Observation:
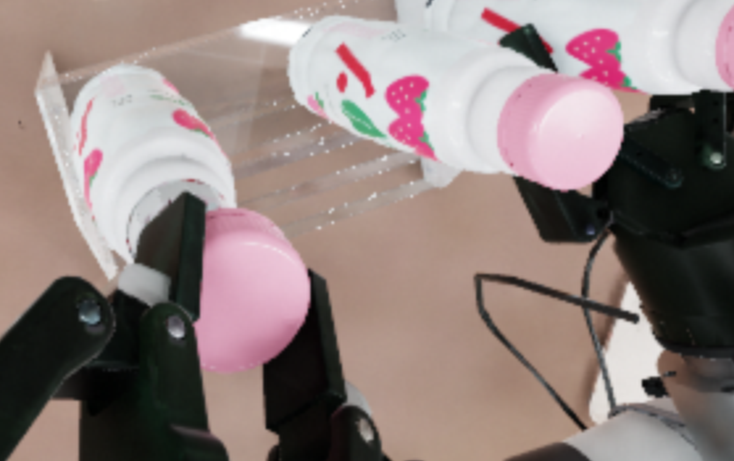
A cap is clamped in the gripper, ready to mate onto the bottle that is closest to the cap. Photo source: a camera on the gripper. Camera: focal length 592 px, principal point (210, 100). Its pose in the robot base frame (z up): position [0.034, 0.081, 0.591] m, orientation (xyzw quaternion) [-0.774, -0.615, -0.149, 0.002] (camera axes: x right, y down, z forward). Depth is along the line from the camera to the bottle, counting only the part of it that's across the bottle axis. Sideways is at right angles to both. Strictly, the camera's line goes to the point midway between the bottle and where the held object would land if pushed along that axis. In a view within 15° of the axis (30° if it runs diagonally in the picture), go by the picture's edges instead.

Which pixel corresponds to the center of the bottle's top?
(188, 247)
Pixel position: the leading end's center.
(223, 275)
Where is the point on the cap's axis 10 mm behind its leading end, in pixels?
(232, 294)
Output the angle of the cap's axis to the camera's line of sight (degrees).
33
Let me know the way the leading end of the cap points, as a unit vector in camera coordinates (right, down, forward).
[-0.23, -0.22, 0.95]
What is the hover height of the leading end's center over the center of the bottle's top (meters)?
0.0178
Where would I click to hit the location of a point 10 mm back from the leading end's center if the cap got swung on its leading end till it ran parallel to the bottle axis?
(233, 293)
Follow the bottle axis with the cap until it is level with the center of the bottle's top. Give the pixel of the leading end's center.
(208, 248)
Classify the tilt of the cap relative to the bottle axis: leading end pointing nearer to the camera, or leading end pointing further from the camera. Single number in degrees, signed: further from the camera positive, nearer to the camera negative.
-2
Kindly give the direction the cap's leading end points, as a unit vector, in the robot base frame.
[-0.04, 0.01, -1.00]
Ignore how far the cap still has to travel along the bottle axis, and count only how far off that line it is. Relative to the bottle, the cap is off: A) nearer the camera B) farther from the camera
B
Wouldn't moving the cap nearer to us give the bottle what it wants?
Yes
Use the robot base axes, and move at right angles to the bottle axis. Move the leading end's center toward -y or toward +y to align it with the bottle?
-y
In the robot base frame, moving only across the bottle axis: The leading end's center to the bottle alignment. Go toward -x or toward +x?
-x
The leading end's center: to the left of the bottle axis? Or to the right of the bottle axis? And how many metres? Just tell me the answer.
0.0052 m right
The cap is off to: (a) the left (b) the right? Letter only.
b
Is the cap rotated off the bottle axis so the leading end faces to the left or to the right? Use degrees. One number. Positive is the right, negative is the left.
+1
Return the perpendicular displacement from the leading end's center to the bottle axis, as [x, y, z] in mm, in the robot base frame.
[-2.1, -5.8, 0.0]
